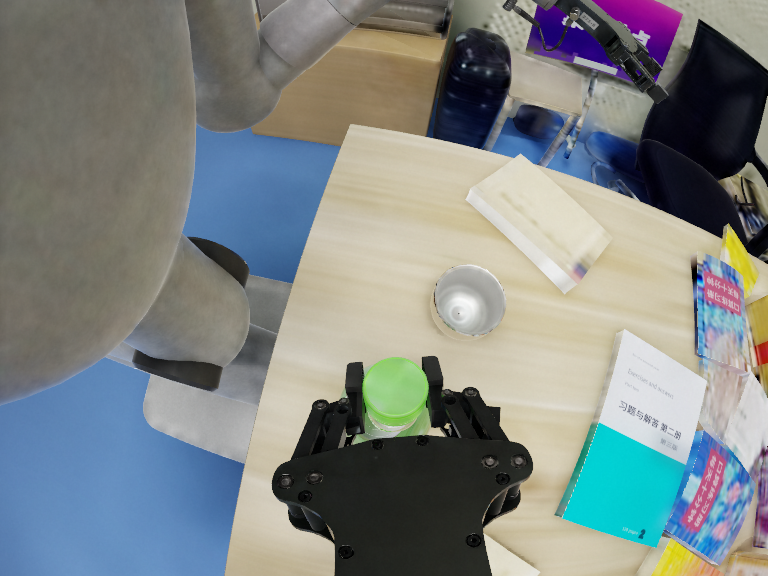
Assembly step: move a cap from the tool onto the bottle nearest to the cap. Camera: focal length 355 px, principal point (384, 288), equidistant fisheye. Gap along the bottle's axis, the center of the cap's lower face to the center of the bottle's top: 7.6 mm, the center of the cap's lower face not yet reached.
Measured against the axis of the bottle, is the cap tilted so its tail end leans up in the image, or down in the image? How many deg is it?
13 deg up
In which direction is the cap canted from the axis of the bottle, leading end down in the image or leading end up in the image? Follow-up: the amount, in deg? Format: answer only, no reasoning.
13 deg down
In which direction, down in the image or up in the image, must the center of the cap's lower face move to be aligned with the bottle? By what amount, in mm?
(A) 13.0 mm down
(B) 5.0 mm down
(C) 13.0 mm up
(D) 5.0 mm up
B
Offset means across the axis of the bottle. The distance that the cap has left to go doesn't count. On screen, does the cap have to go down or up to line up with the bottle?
Down
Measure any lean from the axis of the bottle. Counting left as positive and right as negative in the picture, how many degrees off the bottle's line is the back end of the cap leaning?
5°
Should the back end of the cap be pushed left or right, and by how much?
Right, 5°
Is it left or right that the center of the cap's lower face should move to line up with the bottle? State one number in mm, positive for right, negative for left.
0.6
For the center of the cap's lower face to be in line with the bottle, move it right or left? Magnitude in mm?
0.6 mm right
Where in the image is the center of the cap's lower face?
(395, 396)
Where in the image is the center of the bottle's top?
(395, 407)
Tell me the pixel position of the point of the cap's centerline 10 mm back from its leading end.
(394, 390)
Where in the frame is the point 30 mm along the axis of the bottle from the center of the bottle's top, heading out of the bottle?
(401, 404)
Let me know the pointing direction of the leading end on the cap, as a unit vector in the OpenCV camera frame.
[0.05, 0.56, 0.83]
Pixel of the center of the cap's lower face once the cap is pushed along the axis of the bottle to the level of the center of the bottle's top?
(393, 397)
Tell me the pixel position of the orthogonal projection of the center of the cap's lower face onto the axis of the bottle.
(396, 407)
